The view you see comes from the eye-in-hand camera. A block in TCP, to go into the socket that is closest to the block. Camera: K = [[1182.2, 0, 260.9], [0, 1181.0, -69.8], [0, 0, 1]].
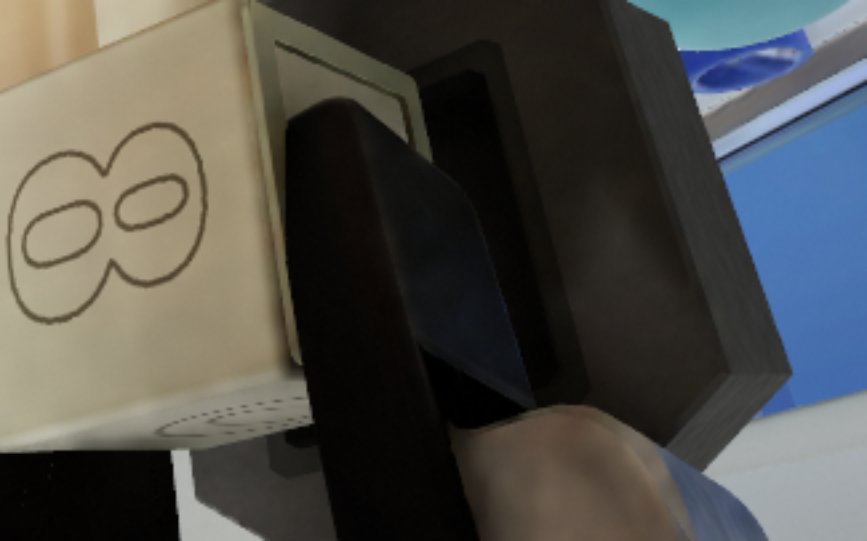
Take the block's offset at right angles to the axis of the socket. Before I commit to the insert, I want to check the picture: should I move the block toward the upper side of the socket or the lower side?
Move it toward the upper side in the picture.

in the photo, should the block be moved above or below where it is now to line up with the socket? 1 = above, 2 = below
1

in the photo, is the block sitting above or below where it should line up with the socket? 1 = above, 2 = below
2

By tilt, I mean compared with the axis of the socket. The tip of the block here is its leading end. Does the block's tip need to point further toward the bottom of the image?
No

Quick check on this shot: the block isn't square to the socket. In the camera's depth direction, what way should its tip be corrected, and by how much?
Toward the camera, 7°

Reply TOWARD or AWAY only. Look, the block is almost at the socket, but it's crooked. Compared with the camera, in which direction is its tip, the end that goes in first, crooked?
AWAY

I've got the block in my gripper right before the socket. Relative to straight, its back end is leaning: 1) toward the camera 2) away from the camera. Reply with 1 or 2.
1

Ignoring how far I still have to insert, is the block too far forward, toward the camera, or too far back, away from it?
It's too far forward.

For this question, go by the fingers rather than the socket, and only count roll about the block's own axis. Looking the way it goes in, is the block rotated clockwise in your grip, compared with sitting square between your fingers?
Yes
